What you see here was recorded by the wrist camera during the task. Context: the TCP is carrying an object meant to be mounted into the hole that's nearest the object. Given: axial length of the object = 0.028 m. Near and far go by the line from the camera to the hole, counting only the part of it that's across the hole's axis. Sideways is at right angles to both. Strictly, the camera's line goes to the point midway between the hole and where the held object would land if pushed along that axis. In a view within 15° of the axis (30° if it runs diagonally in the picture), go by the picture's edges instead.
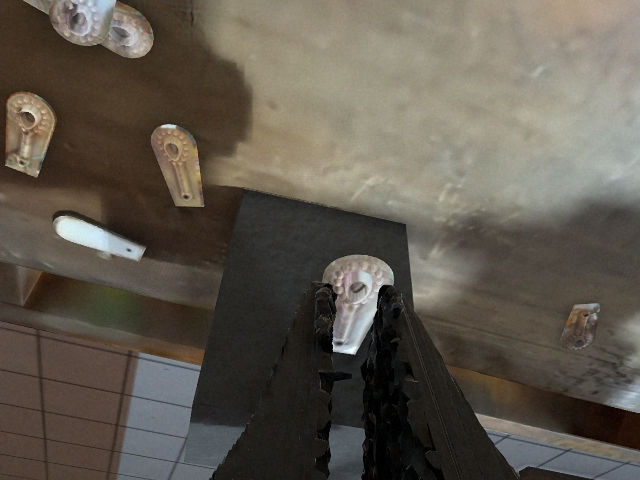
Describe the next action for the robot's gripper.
Tilt the object's back end 4° to the right, pivoting on its leading end. Move the object 1 mm to the right and 2 mm further from the camera. Then slide it straight in.
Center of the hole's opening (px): [325, 375]
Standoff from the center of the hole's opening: 13 mm
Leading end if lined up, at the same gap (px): [341, 343]
